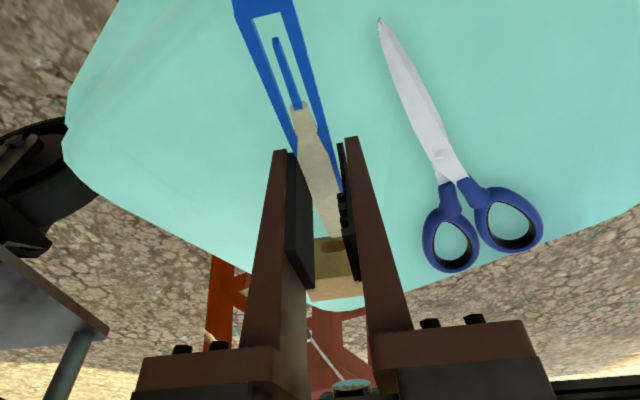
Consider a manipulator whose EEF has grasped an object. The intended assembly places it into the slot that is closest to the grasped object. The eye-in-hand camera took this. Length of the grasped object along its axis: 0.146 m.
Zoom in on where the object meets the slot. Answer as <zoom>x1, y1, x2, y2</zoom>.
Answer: <zoom>280, 160, 390, 270</zoom>
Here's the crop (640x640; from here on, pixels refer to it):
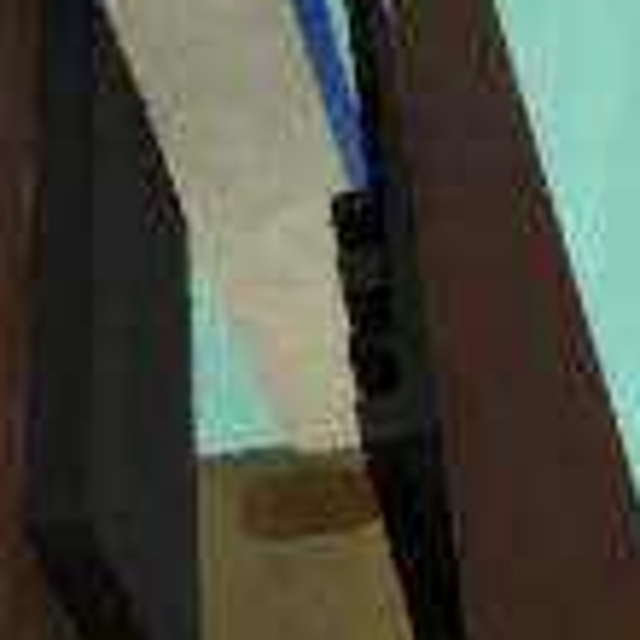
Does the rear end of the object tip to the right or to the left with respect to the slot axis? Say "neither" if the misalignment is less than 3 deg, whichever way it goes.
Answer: left
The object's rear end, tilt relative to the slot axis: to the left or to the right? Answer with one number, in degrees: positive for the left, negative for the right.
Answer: 5
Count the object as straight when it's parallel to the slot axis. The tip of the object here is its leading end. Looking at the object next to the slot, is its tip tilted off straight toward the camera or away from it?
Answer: Its tip is tilted off away from the camera.
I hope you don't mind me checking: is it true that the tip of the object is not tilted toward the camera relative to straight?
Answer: Yes
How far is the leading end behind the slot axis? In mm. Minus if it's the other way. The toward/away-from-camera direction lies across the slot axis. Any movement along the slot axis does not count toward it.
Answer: 5.4
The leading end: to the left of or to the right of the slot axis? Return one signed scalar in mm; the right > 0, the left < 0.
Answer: 4.6
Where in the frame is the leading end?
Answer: [359, 427]
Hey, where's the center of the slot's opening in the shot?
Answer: [313, 503]
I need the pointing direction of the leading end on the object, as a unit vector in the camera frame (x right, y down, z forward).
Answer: [0.18, 0.43, 0.88]
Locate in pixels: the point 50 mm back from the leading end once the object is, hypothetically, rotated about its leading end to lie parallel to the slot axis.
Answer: [329, 94]
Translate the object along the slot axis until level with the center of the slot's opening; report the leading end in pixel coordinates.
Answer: [360, 440]
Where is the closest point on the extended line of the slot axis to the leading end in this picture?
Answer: [312, 490]
